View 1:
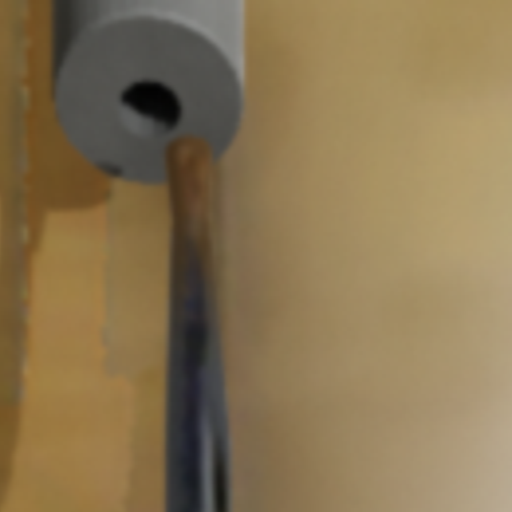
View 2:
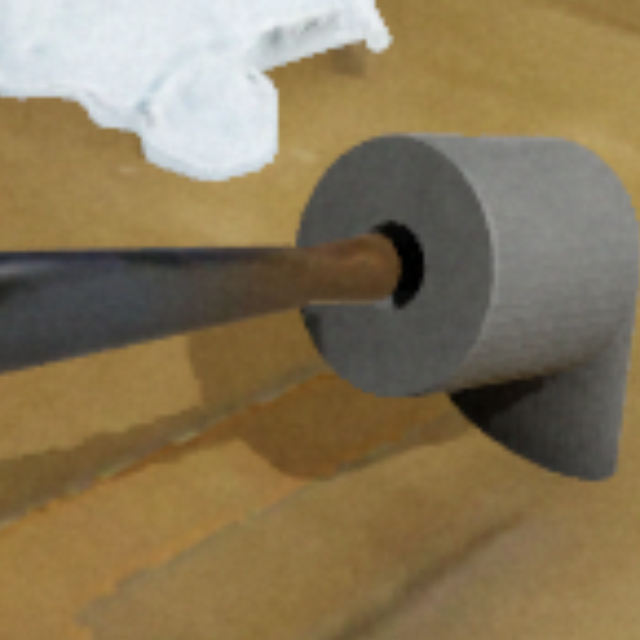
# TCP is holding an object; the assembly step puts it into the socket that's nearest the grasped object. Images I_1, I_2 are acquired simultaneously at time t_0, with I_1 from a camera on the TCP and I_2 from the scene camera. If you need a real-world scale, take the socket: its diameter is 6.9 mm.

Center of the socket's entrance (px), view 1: x=149, y=110
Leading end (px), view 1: x=188, y=155
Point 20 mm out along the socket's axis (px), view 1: x=151, y=289
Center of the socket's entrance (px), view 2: x=390, y=265
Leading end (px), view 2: x=373, y=267
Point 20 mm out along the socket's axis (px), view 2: x=188, y=281
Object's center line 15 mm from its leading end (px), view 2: x=213, y=284
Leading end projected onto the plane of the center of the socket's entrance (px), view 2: x=437, y=262
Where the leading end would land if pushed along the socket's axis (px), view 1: x=187, y=90
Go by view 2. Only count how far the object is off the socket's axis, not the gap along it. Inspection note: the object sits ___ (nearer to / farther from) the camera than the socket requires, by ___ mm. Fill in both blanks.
Nearer to, 4.8 mm
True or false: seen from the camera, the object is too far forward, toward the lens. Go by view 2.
True
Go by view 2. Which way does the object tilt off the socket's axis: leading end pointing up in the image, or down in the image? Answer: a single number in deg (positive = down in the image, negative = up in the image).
-1
